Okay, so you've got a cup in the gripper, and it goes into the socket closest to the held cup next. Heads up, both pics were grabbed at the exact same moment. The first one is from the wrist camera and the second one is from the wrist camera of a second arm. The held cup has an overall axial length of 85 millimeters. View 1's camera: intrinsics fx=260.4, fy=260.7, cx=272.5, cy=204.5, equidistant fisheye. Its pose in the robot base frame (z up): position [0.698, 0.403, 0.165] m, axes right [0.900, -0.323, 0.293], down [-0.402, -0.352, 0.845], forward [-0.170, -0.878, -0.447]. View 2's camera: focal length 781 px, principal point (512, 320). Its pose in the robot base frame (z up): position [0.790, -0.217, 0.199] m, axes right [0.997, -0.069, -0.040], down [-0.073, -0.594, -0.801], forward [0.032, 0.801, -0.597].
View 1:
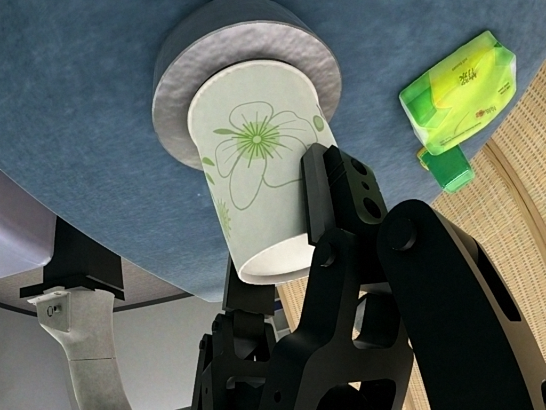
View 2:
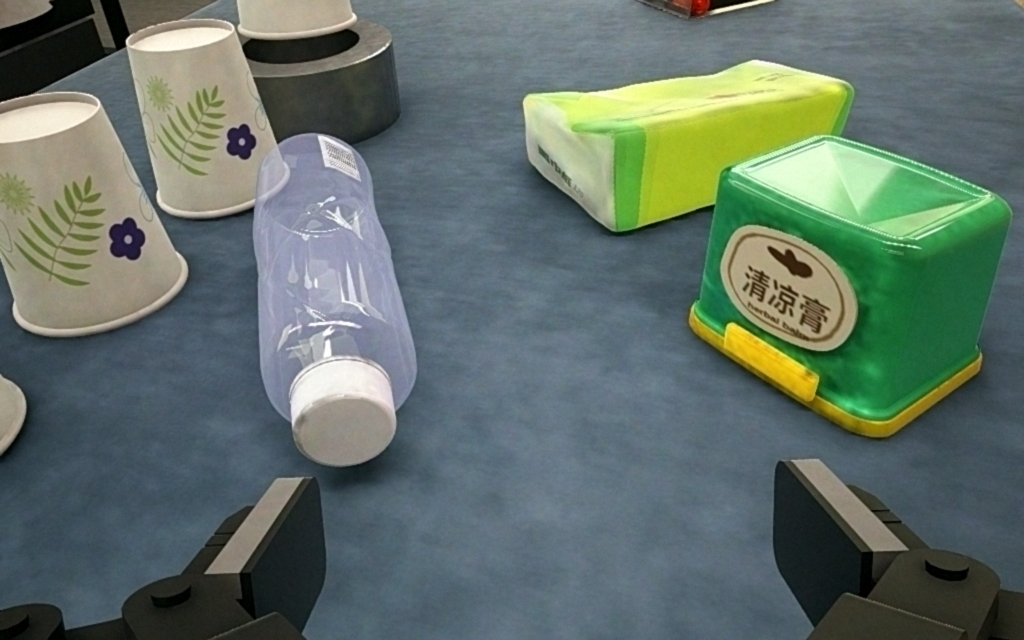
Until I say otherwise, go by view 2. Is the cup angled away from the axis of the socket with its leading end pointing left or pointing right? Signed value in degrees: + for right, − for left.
-1
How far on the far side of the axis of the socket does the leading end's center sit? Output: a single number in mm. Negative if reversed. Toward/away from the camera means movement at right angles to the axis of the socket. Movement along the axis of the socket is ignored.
4
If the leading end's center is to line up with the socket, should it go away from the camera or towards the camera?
Towards
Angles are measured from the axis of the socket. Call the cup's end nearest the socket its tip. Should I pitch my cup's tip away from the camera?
Yes.
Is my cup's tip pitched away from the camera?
No.
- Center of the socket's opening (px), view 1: (252, 113)
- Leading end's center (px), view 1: (254, 119)
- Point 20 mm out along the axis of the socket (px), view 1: (261, 136)
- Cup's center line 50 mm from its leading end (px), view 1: (279, 188)
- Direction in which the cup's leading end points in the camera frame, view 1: [-0.27, -0.82, 0.51]
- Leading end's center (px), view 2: (296, 26)
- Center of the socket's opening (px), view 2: (298, 43)
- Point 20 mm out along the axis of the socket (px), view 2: (292, 11)
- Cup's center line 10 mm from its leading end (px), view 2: (293, 10)
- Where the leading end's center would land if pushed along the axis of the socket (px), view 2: (299, 41)
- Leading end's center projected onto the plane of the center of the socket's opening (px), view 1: (250, 109)
